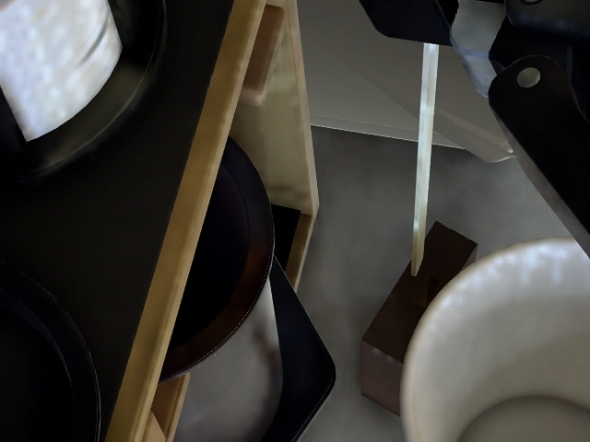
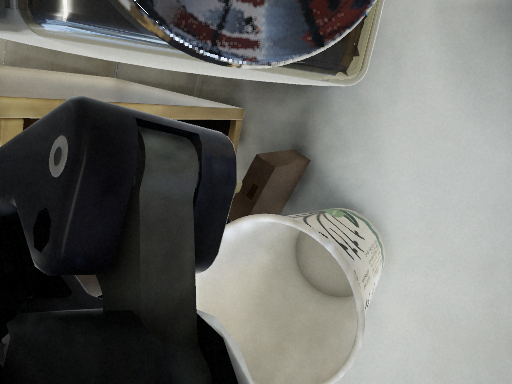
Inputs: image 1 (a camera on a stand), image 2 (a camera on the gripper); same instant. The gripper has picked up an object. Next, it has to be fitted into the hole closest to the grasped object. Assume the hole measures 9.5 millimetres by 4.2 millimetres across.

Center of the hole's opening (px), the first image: [427, 290]
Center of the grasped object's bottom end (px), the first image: [416, 267]
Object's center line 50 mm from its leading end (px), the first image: [421, 203]
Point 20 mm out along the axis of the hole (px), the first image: [429, 267]
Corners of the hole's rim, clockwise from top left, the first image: [429, 273], [441, 280], [425, 307], [412, 300]
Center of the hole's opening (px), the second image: [252, 191]
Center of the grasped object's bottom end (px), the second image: [240, 186]
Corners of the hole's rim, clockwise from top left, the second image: [253, 182], [258, 186], [251, 200], [245, 196]
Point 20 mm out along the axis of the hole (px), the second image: [236, 196]
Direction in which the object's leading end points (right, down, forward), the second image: [0.44, -0.12, 0.89]
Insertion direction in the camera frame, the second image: [0.43, -0.12, 0.89]
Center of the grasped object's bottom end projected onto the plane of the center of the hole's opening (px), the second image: [247, 184]
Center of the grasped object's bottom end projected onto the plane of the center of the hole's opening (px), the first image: [416, 277]
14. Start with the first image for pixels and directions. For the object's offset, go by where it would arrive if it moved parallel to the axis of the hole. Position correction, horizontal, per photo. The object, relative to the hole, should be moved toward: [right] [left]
Right
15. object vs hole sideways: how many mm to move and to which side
3.5 mm, right
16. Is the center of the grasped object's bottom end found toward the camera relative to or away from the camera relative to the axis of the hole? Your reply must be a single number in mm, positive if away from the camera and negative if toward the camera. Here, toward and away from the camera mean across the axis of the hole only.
3.7
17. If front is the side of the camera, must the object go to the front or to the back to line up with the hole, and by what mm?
To the front, 3.7 mm.
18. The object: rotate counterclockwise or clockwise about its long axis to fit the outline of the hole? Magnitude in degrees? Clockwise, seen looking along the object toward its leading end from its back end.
Clockwise, 10 deg
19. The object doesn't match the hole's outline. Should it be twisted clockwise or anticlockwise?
clockwise
